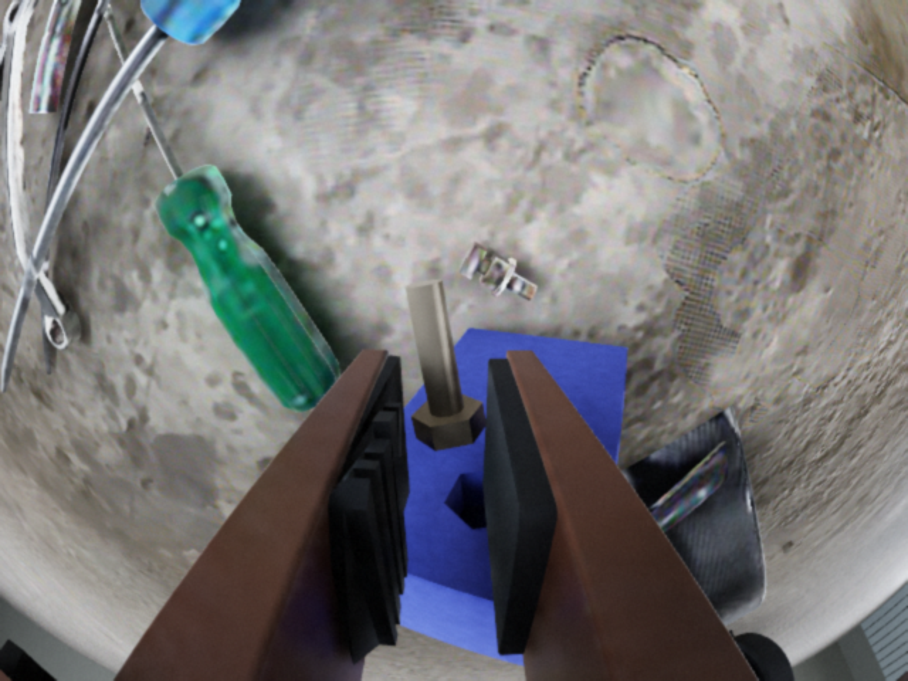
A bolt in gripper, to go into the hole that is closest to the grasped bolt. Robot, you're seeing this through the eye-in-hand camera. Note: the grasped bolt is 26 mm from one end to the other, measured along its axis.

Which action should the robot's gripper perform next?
Swing the bolt's rear end 5° right and 13° closer to the camera, pivoting on its leading end. Shift the bolt 6.0 mm right and 3.1 mm farther from the camera. Then push it straight in.
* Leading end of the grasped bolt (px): (451,432)
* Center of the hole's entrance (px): (487,497)
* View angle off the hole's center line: 39°
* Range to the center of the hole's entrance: 8.9 cm
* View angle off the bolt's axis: 62°
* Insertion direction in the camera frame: [0.08, 0.87, 0.48]
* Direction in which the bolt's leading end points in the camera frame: [0.16, 0.95, 0.27]
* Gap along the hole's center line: 22.4 mm
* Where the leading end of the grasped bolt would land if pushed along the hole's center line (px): (460,510)
